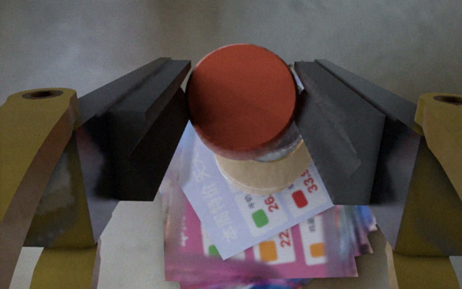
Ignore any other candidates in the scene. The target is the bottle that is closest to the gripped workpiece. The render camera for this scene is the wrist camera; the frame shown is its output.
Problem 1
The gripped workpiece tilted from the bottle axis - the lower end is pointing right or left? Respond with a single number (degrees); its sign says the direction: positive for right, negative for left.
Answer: -0.3
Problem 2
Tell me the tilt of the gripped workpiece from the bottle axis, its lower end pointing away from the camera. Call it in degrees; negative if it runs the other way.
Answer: -0.3
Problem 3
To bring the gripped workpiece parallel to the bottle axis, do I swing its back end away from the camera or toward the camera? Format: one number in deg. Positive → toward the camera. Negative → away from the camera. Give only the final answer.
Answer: 0.3
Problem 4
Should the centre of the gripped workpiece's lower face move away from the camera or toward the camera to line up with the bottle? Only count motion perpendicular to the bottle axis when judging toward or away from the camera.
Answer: away
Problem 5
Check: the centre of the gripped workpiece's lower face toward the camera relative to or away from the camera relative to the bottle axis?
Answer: toward
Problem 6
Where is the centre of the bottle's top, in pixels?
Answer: [269, 113]
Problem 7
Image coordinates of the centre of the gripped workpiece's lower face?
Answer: [241, 111]
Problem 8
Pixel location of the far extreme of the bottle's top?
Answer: [273, 73]
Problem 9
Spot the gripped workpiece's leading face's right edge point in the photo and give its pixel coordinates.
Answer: [291, 117]
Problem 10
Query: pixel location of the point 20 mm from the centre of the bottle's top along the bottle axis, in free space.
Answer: [273, 97]
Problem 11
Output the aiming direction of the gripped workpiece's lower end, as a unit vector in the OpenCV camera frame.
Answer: [0.03, 0.20, 0.98]
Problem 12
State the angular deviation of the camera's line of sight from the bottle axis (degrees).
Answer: 16.9°
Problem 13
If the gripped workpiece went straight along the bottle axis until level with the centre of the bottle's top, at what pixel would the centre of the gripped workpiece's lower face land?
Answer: [241, 117]
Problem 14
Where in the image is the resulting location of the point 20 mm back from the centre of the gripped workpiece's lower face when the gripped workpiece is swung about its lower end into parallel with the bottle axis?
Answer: [241, 94]
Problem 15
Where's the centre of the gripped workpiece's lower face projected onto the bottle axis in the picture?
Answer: [270, 106]
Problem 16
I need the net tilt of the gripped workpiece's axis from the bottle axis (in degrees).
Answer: 0.4°
